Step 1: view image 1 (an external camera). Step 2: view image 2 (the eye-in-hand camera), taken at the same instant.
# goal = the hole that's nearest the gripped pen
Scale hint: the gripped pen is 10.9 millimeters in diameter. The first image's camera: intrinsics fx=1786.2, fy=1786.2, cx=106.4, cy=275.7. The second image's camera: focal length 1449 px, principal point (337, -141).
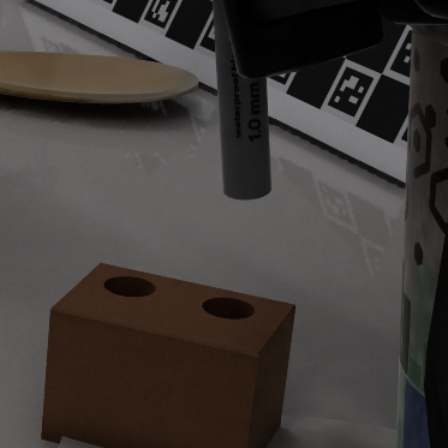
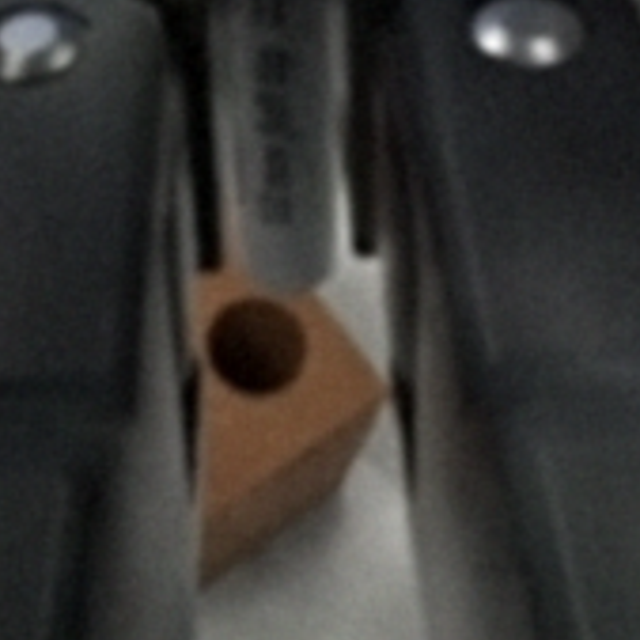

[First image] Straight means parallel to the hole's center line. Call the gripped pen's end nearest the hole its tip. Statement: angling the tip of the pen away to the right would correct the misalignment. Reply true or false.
false
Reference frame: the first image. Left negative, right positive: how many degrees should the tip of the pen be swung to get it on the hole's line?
-9°
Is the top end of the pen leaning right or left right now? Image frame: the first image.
Left
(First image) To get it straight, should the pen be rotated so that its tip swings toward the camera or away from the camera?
Toward the camera
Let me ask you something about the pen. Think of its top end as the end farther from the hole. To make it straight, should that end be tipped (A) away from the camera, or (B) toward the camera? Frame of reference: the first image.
A
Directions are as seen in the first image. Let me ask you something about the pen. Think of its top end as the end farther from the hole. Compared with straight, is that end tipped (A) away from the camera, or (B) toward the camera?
B
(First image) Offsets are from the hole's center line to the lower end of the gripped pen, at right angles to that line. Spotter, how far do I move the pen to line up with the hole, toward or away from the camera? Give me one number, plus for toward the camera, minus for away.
-4 mm
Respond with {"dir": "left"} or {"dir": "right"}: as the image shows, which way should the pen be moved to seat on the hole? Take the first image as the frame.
{"dir": "left"}
